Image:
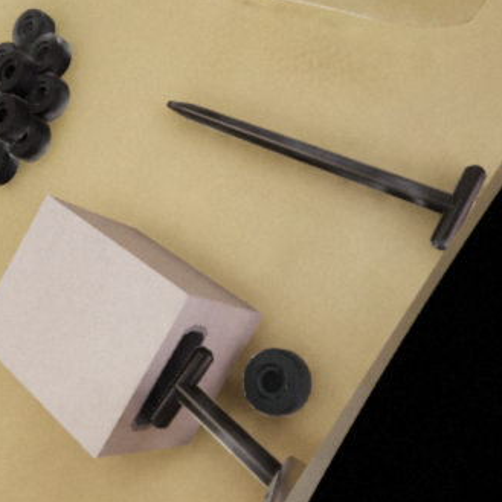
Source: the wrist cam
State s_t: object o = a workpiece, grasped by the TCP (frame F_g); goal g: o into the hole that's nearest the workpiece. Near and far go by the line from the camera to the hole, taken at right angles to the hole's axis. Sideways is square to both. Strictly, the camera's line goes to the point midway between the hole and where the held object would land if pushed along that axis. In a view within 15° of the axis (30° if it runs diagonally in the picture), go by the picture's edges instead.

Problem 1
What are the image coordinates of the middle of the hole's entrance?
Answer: (170, 378)
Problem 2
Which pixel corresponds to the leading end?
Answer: (175, 380)
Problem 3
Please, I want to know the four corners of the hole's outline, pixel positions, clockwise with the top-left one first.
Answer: (186, 329), (207, 333), (155, 424), (130, 426)
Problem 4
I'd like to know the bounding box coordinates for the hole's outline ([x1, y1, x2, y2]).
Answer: [130, 329, 207, 426]
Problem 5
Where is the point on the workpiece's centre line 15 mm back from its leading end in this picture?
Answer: (221, 424)
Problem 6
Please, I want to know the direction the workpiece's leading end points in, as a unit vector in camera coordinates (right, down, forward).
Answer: [-0.65, -0.44, 0.63]
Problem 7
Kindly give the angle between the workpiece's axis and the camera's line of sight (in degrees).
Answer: 57.0°
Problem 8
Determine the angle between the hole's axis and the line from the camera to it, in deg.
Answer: 62.5°
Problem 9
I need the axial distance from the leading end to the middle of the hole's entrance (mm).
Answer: 1.1 mm
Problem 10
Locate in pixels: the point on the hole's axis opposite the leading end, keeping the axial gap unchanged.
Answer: (173, 381)
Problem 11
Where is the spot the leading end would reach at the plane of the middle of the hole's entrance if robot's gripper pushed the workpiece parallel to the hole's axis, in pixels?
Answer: (171, 377)
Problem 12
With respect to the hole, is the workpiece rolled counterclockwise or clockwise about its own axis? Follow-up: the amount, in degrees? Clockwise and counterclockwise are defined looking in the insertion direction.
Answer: Clockwise, 6.2°
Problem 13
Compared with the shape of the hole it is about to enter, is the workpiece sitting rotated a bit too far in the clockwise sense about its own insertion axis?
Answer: Yes
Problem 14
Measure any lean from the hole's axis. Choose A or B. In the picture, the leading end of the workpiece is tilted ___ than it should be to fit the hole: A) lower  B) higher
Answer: B
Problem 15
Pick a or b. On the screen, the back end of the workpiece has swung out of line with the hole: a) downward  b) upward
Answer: a
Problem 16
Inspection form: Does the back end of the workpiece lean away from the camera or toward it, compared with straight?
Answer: The back end leans 6.1° toward the camera.
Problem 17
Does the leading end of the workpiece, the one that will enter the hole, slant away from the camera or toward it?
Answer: away
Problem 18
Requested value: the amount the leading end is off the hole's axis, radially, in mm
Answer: 0.4 mm
